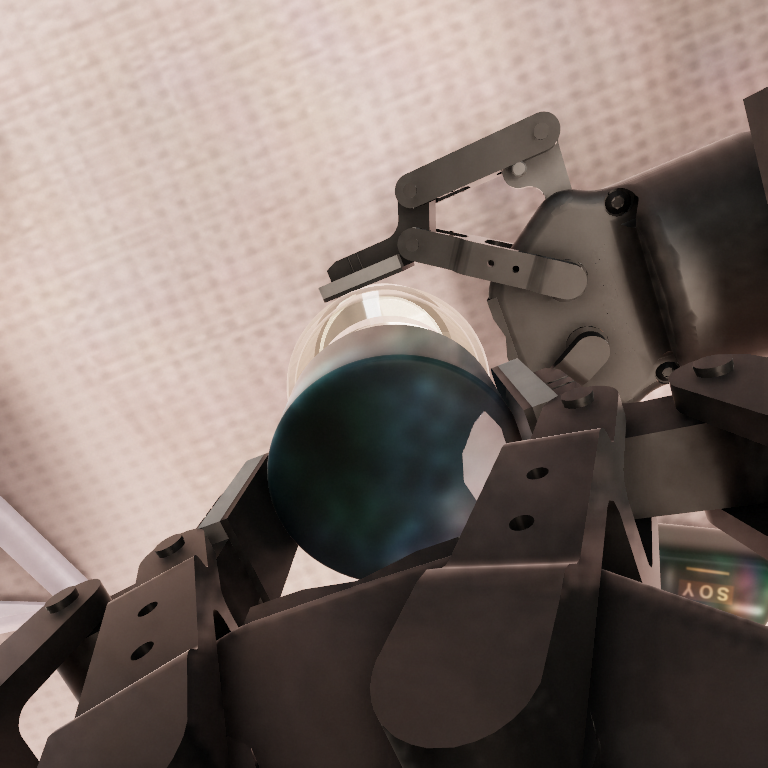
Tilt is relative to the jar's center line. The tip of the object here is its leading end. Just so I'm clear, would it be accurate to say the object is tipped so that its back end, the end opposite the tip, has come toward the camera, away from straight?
No
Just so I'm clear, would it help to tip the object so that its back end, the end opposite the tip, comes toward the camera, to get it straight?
Yes
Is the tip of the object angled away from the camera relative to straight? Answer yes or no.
no
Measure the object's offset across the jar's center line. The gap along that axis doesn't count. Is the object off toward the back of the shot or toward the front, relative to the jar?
Toward the back
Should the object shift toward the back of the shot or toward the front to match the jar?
Toward the front
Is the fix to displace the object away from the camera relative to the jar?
No
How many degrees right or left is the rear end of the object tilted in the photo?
2° left.
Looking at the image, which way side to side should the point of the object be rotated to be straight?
Left
